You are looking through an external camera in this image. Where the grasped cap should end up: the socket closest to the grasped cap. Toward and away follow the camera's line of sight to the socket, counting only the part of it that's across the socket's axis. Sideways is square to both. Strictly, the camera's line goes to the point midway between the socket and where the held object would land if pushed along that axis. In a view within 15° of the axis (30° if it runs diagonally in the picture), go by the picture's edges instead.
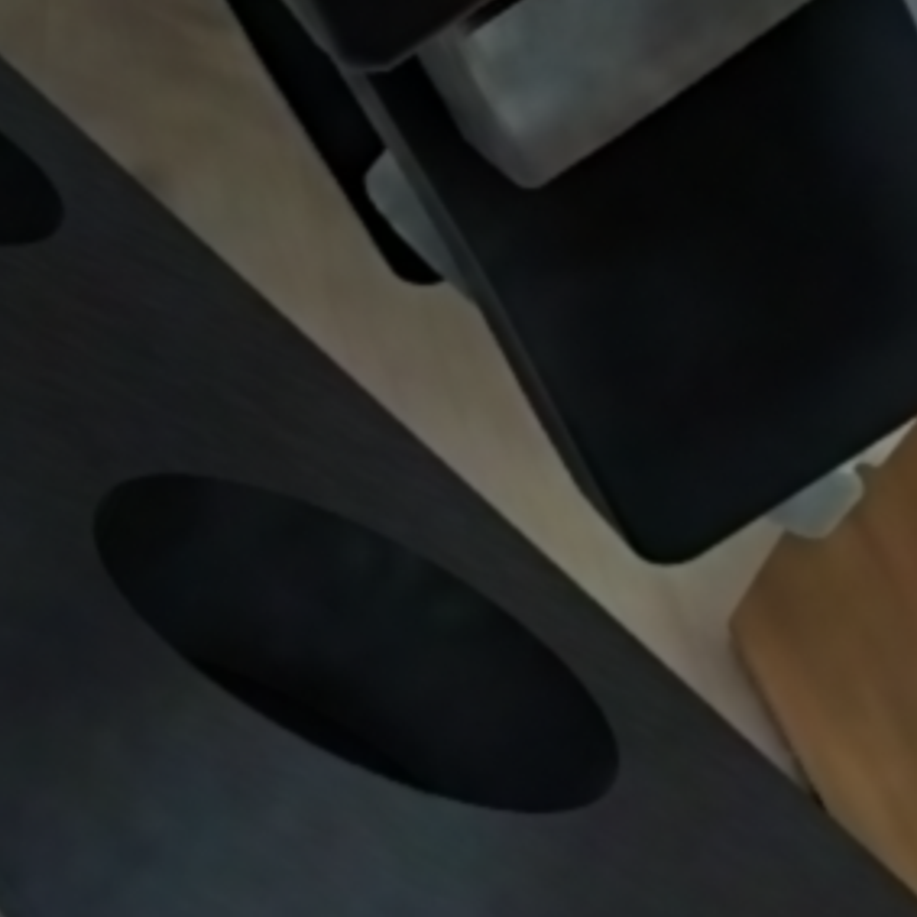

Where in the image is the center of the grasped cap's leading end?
[591, 355]
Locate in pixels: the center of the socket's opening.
[356, 634]
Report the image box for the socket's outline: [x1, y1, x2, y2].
[94, 474, 619, 813]
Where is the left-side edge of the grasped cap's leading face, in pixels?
[363, 178]
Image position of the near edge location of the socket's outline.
[295, 735]
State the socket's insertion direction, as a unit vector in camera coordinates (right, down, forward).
[-0.38, 0.81, 0.45]
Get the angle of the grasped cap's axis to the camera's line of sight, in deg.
83 deg
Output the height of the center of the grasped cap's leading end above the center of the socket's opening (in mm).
18.6 mm
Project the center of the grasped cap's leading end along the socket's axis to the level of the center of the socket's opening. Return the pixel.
[425, 644]
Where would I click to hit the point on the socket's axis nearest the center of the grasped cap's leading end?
[521, 340]
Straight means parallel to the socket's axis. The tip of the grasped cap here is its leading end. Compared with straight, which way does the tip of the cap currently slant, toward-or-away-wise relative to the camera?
Toward the camera
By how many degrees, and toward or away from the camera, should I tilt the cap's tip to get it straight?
9 degrees, away from the camera.
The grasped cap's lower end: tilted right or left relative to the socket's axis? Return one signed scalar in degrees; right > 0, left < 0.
-10
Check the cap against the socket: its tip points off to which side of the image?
Left
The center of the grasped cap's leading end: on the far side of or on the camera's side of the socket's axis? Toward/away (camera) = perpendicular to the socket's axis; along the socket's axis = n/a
Far side
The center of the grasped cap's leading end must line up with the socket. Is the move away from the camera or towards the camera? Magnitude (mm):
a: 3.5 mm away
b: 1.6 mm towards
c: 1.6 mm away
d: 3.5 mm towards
d
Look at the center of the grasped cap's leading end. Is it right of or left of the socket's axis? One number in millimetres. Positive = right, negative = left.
3.5
